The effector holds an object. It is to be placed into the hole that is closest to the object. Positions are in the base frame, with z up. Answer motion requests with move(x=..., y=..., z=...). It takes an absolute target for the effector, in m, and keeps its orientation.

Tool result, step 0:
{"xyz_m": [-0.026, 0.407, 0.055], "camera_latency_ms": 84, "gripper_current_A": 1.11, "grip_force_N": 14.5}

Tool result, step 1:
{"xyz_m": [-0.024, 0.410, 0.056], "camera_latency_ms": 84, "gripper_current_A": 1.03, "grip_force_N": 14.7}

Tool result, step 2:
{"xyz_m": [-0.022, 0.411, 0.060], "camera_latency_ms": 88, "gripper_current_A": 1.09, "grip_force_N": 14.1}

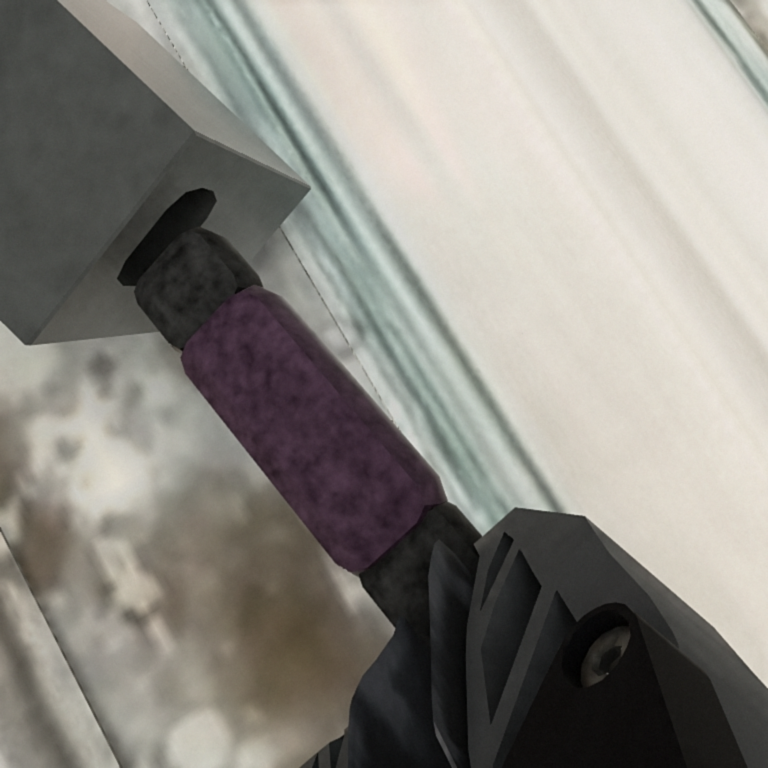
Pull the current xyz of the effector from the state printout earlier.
[-0.022, 0.411, 0.060]
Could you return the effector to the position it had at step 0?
move(x=-0.026, y=0.407, z=0.055)
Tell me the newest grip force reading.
14.1 N
